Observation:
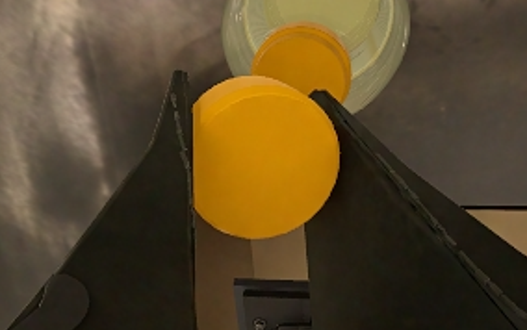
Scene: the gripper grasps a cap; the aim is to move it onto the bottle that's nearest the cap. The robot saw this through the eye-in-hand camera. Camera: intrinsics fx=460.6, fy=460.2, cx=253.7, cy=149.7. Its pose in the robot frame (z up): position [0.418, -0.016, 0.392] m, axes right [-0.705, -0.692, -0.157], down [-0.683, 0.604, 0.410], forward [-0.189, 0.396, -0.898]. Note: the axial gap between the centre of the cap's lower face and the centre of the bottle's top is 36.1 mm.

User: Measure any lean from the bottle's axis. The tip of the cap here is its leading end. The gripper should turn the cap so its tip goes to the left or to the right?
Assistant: So the tip goes to the right.

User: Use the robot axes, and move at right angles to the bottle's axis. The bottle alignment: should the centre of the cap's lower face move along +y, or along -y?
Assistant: -y

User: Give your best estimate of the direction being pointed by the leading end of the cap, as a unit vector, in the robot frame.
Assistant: [0.16, 0.34, -0.93]

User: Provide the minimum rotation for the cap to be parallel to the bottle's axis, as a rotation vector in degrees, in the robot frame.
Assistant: [-20, 9, 0]

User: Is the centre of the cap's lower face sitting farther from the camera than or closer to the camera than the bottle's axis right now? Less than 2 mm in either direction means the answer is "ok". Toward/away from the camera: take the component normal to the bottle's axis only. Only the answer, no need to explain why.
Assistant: farther

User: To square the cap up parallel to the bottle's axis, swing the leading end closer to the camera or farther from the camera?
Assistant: closer

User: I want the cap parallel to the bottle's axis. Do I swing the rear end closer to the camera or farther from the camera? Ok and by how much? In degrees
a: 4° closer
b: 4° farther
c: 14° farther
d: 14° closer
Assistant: c

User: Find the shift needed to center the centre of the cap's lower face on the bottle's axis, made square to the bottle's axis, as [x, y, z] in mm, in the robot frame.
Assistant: [-2.7, -9.3, 0.0]

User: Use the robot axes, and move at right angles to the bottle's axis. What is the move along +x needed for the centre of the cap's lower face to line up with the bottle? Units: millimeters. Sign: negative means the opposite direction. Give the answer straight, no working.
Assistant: -2.7

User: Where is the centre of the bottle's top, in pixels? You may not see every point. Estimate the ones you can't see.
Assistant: [298, 84]

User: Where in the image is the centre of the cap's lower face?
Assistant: [250, 146]

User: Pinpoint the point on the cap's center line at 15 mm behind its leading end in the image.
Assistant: [264, 167]

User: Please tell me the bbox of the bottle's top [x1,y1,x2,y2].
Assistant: [254, 37, 345, 126]

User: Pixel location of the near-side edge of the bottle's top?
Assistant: [314, 39]

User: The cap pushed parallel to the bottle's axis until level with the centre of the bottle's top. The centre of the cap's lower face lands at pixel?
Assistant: [269, 98]

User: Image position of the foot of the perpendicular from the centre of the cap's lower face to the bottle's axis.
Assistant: [287, 129]

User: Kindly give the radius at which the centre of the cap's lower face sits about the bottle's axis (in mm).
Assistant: 9.7 mm
